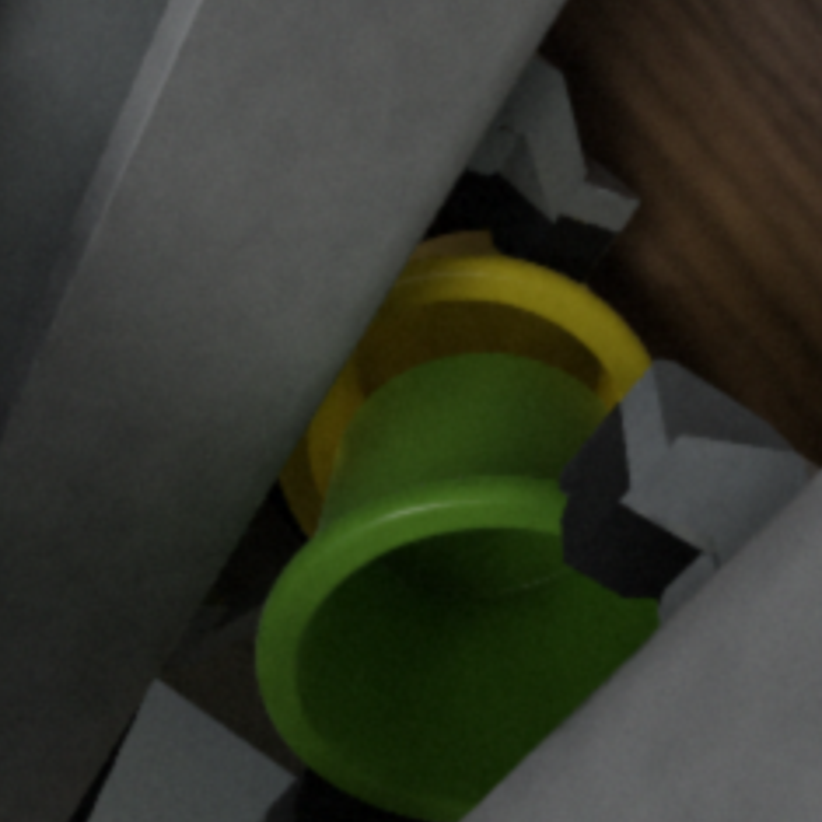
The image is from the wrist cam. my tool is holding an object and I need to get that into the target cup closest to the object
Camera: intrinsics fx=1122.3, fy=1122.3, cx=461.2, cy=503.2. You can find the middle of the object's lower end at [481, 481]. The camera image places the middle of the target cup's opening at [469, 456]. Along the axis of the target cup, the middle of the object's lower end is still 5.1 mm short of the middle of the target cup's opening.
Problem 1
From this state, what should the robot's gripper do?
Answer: Tilt the object's back end 4° left and 7° to the near side, pivoting on its leading end. Move the object 2.0 mm left. Then guide it straight in.
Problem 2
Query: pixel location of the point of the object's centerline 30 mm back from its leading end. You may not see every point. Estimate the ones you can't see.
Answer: [489, 635]
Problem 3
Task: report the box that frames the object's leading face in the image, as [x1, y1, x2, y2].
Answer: [333, 350, 629, 592]
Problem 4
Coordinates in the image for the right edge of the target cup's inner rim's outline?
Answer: [631, 469]
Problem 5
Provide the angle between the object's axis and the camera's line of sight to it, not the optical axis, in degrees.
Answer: 35°
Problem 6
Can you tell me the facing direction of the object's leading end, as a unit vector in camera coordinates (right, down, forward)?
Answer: [-0.01, -0.60, 0.80]
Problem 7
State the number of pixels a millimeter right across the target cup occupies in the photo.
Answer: 7.3
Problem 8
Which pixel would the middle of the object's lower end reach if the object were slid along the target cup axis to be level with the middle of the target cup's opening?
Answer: [483, 463]
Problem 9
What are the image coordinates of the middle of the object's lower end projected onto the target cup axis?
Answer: [467, 473]
